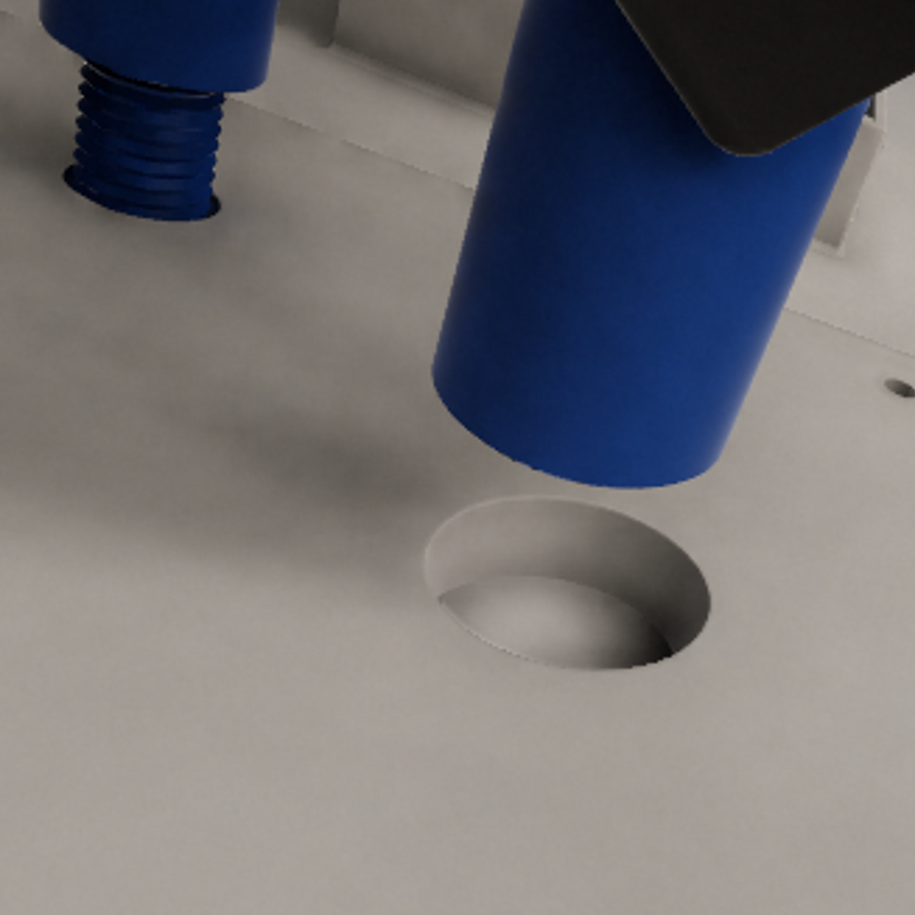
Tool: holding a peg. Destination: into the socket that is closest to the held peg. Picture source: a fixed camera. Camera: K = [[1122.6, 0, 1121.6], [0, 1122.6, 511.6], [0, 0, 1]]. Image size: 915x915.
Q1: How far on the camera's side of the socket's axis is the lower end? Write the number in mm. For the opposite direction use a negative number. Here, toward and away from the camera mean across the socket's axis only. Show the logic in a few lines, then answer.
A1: Lower end at (586, 405), socket at (577, 576)
Gap along the axis ≈ 13.8 mm
Pushed straight in, it lands at (530, 582)
Its miss has a component of 16.7 px nearer to the camera
Scale that way ≈ 9.74 px/mm
Offset = 16.7 / 9.74 = 1.7 mm
Answer: 1.7

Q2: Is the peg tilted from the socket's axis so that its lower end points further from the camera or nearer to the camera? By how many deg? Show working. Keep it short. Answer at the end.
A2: If it were straight, the peg would be seen about 59° from end-on
It's seen about 56° from end-on
Its upper end leans 59 - 56 = 3° nearer to the camera, so its lower end points further from the camera
Answer: 3° further

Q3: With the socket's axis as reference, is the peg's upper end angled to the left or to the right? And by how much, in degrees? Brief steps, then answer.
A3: Lower end at (586, 405)
10 mm back along its center line: (635, 262)
If it were straight, that would be at (634, 256)
The difference has a component of 2.9 px to the right
At about 20.14 px/mm, that's 2.9 / 20.14 = 0.1 mm
Its upper end leans asin(0.1 / 10) = 1° that way, so its lower end points to the left
Answer: 1° right

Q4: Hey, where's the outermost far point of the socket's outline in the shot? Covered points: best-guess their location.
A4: (598, 504)

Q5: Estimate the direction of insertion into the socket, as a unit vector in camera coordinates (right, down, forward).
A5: [-0.46, 0.78, 0.42]

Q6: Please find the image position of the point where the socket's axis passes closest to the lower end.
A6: (635, 405)
